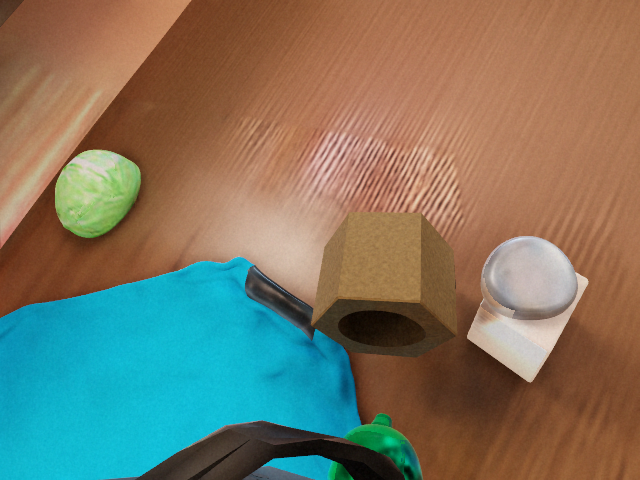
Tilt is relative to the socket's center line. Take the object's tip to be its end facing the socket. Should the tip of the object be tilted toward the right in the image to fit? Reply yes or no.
no
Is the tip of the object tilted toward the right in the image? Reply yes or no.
yes
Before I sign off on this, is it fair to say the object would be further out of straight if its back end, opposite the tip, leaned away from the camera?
Yes
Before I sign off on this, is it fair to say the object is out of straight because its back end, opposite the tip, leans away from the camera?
Yes
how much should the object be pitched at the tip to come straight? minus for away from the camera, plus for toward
-3°
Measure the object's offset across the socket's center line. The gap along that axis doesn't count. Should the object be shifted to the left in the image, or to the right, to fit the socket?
It should be shifted to the left.
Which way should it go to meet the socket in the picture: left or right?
Left
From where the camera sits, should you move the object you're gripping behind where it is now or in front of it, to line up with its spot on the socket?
In front
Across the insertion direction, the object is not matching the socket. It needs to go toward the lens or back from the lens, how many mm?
Toward the lens, 4 mm.
